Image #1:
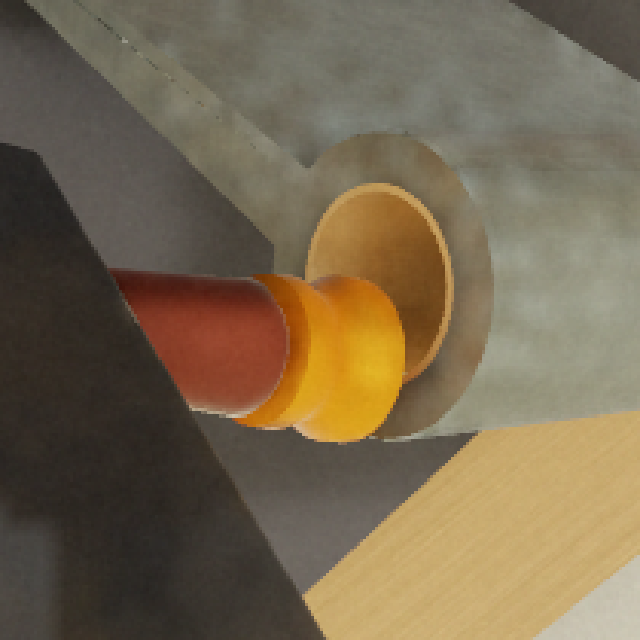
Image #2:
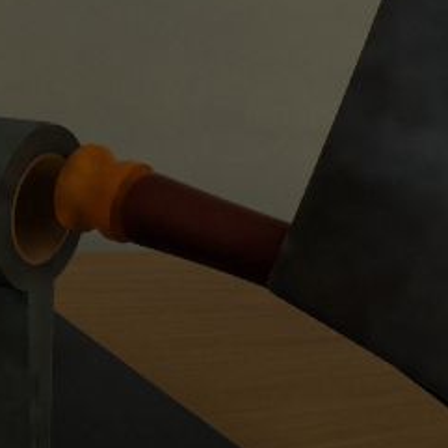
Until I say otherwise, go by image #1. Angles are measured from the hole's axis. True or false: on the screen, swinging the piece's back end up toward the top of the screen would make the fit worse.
True

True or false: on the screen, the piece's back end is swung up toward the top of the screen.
True

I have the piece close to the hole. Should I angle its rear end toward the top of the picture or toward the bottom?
Bottom

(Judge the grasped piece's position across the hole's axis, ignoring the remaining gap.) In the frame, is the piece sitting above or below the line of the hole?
Below

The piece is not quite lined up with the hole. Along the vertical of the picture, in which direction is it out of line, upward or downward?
Downward

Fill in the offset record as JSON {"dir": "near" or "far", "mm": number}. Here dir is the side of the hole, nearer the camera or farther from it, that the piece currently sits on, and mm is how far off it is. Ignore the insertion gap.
{"dir": "far", "mm": 0.6}
